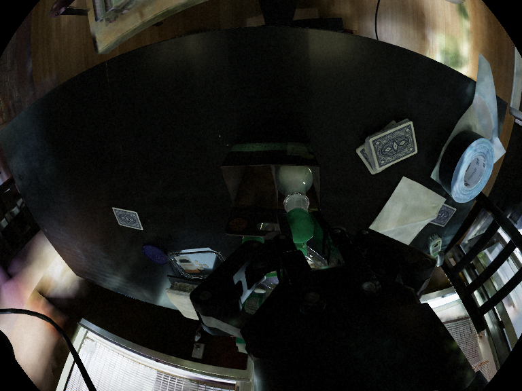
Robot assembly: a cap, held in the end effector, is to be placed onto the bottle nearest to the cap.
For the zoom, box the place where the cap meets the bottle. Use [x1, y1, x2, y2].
[240, 160, 340, 260]
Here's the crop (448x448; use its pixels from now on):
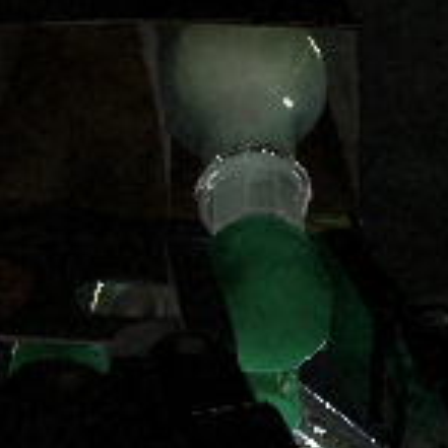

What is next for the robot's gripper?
Swing the cap's back end 7° to the left and 8° further from the camera, pivoting on its leading end. Move the cap 4 mm further from the camera. Then guide it straight on.
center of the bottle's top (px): [257, 244]
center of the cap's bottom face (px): [256, 269]
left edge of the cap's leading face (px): [194, 280]
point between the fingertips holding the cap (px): [260, 280]
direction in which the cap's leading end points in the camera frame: [-0.03, -0.43, 0.90]
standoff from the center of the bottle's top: 13 mm
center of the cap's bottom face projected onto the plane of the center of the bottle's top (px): [252, 230]
